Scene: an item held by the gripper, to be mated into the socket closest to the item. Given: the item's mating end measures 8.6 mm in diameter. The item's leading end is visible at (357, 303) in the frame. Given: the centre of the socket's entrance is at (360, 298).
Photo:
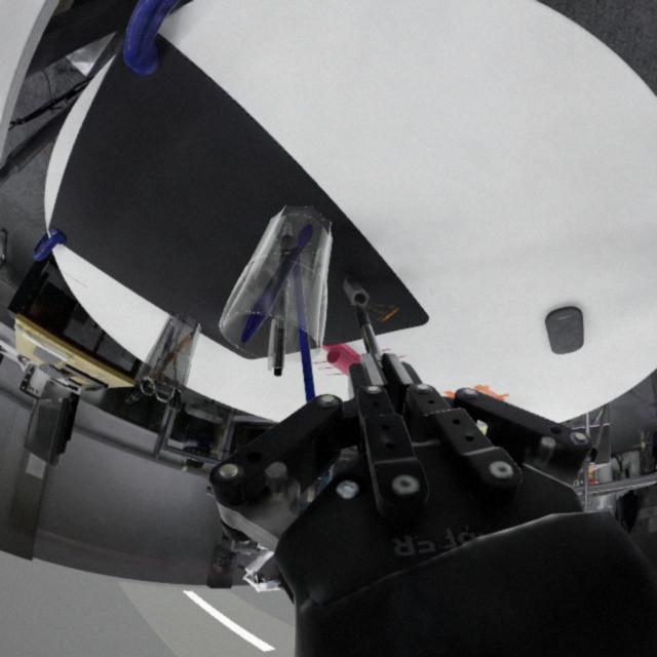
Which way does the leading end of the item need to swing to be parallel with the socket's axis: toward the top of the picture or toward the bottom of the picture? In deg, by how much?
0°

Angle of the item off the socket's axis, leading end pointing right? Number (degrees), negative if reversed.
4

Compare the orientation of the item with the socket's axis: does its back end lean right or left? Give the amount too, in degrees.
4° left

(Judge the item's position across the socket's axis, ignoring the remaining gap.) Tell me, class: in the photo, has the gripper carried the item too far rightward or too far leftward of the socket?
It has carried it too far leftward.

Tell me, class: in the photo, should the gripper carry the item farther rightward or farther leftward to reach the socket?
It should carry it farther rightward.

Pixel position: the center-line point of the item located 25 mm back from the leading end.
(360, 311)

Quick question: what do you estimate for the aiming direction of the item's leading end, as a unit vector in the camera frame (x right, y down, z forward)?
[0.00, -0.33, 0.95]

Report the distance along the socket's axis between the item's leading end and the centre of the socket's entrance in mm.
Unclear from this far: about 1 to 32 mm. A closer look would settle it.

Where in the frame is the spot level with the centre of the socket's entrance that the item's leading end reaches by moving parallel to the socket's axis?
(355, 299)
